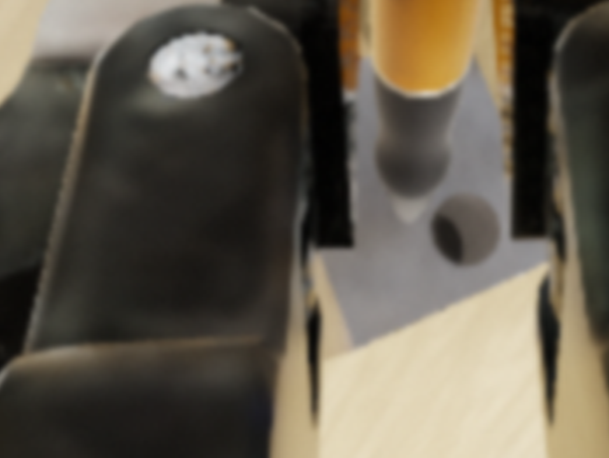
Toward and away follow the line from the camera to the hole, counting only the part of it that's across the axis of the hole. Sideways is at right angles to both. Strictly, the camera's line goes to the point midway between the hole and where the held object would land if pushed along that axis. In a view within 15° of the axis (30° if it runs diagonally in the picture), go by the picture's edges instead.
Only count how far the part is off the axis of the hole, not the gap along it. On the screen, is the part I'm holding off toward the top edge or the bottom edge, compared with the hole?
top
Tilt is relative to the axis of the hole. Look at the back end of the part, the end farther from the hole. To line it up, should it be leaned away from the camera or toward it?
Away
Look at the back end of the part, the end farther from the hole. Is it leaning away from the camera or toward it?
Toward it
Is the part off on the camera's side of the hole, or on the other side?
the camera's side
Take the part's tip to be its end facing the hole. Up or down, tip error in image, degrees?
Down 15.7°
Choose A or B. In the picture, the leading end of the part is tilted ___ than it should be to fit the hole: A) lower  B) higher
A
